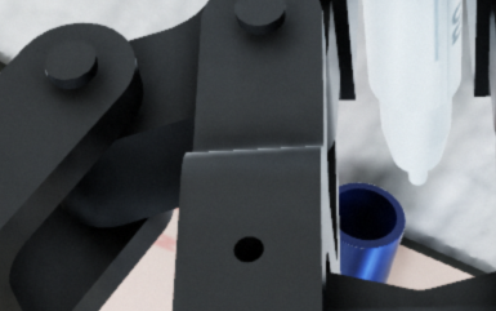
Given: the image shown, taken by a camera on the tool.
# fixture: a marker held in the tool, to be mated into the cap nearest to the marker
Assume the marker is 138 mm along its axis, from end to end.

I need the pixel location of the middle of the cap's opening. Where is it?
(363, 214)
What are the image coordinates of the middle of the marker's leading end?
(417, 177)
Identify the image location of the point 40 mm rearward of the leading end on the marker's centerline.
(412, 15)
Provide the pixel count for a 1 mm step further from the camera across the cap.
4.3
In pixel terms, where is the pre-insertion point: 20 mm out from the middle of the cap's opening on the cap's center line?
(386, 133)
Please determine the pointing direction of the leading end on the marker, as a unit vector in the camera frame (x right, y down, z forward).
[0.03, 0.62, 0.79]
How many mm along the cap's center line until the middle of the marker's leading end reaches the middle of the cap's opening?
14.5 mm
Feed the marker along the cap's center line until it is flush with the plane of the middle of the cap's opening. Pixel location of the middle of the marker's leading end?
(400, 234)
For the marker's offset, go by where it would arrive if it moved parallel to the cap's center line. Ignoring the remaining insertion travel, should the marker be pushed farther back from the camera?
Yes.
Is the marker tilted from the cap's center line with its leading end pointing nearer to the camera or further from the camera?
Further
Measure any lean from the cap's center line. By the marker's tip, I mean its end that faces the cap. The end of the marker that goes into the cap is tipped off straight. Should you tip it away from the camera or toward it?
toward
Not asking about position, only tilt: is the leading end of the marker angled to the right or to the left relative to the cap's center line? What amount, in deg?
Right, 11 degrees
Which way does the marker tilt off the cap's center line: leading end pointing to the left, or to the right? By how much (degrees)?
Right, 11 degrees
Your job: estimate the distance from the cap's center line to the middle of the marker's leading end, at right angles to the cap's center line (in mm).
7.3 mm
